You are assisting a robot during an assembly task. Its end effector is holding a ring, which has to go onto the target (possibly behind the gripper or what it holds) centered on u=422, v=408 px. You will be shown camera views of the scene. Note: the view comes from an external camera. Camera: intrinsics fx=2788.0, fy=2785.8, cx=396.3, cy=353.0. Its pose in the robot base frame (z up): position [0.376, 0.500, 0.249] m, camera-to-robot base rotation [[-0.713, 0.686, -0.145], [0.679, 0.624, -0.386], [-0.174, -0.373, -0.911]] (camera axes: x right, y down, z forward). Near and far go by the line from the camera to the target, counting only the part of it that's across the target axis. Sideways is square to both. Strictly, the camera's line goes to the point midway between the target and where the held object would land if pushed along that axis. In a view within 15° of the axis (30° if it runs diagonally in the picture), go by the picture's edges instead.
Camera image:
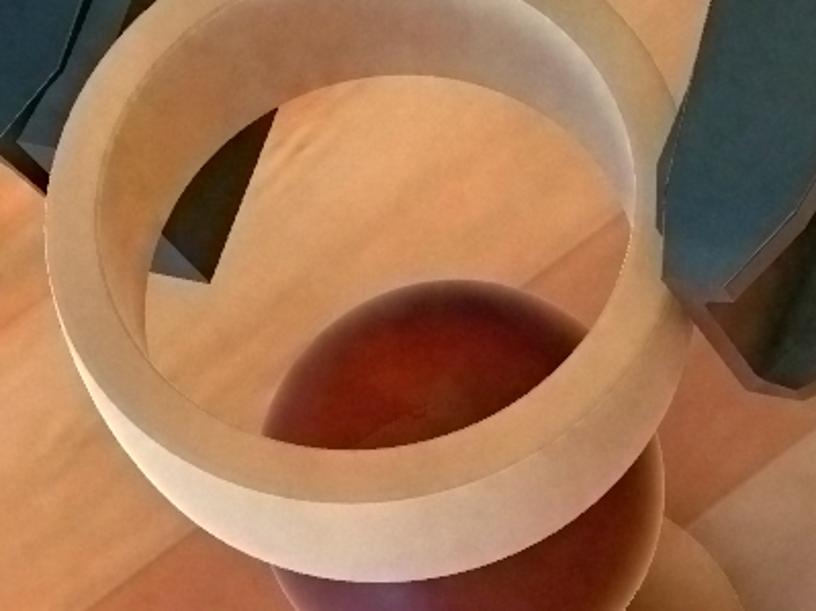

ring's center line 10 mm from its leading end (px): [374, 233]
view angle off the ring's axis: 25 degrees
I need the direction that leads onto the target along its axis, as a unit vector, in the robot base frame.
[0.00, 0.00, -1.00]
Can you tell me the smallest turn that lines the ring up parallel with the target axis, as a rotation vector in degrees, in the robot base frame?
[2, 3, 0]
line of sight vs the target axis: 23 degrees
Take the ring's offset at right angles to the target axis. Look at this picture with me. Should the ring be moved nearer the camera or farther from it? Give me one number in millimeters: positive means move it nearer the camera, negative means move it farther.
+4.1 mm
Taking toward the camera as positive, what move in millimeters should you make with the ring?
4.1 mm
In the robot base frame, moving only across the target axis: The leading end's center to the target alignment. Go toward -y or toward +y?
+y
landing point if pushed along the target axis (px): [416, 353]
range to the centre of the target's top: 19.5 cm
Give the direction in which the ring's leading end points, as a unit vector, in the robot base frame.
[0.06, -0.04, -1.00]
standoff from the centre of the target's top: 10.2 mm
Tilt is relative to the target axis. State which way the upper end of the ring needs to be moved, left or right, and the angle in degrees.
Left, 4 degrees
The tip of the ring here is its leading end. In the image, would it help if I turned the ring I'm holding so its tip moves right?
Yes
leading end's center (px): [391, 296]
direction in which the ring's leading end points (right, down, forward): [0.11, 0.39, 0.92]
